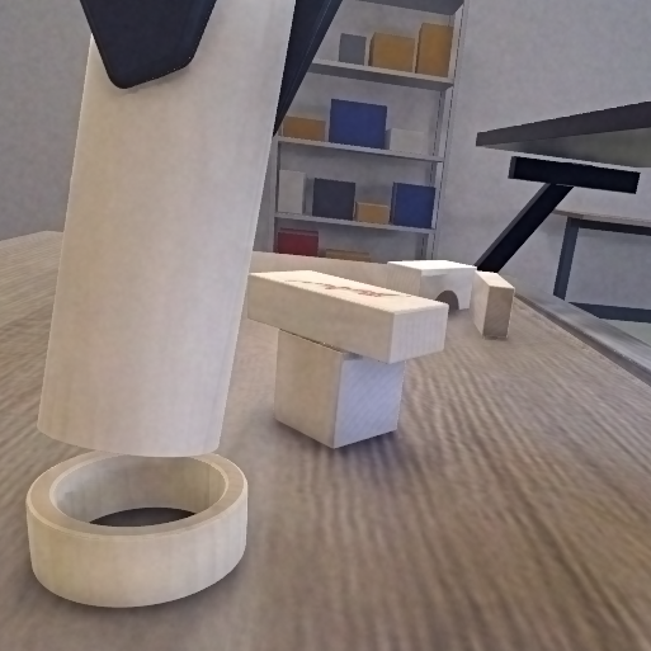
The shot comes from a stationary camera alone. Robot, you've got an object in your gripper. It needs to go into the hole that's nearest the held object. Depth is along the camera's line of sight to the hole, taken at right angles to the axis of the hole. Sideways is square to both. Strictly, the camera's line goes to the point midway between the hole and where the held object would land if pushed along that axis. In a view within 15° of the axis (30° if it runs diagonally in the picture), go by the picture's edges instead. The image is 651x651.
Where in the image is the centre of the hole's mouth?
(143, 482)
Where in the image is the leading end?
(132, 434)
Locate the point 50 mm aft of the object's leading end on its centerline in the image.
(176, 150)
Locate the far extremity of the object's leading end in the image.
(130, 417)
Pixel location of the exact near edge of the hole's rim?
(145, 524)
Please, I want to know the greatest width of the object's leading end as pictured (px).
182 px
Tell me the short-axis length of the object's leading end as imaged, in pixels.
38 px
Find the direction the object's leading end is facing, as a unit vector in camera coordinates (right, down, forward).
[-0.20, 0.97, 0.11]
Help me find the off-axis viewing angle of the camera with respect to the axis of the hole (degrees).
63 degrees
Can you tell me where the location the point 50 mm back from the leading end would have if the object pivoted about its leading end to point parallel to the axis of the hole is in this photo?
(123, 134)
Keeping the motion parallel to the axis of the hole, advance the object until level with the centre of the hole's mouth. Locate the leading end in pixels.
(135, 515)
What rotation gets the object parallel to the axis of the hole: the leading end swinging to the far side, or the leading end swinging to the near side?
Far side
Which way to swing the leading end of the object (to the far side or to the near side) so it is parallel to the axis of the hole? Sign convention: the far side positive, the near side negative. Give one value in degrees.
10
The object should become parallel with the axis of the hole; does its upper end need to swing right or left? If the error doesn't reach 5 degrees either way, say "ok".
Left
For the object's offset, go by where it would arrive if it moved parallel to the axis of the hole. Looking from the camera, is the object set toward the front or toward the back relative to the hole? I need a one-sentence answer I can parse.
It is set toward the front.
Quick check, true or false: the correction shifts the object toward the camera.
False
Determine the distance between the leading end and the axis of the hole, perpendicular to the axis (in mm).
13.2 mm
